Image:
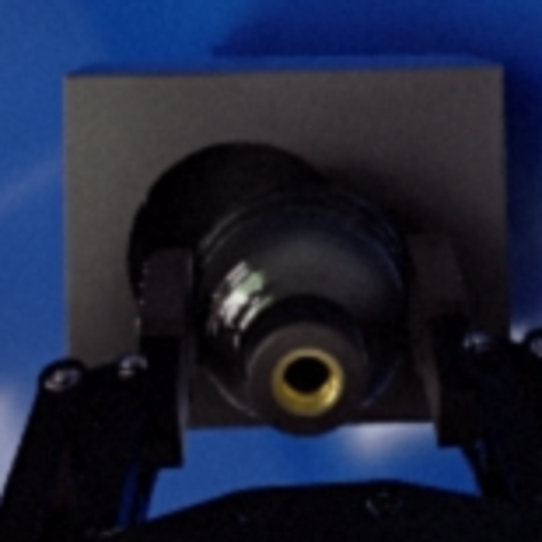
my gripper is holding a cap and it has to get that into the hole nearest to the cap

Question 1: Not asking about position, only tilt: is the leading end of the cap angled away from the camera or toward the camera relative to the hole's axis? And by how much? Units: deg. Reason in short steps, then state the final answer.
If it were straight, the cap would be seen about 18° from end-on
It's seen about 27° from end-on
Its tail end leans 27 - 18 = 9° away from the camera, so its leading end points toward the camera
Answer: toward, 9°
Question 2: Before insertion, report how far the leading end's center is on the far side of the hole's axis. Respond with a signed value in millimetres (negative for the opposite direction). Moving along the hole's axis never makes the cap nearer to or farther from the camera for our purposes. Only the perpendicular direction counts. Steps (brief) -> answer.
Leading end at [299, 285], hole at [241, 256]
Gap along the axis ≈ 4.2 mm
Pushed straight in, it lands at [298, 278]
Its miss has a component of 21.1 px away from the camera
Scale that way ≈ 5.19 px/mm
Offset = 21.1 / 5.19 = 4.1 mm
Answer: 4.1
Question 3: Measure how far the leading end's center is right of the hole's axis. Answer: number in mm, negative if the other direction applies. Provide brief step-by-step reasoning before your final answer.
Leading end at [299, 285], hole at [241, 256]
Gap along the axis ≈ 4.2 mm
Pushed straight in, it lands at [298, 278]
Its miss has a component of 56.9 px right
Scale that way ≈ 5.13 px/mm
Offset = 56.9 / 5.13 = 11.1 mm
Answer: 11.1
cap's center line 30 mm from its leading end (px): [307, 378]
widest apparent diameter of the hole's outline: 231 px
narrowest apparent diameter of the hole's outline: 226 px
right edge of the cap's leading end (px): [407, 285]
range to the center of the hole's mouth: 18.6 cm
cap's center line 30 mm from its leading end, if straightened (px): [304, 347]
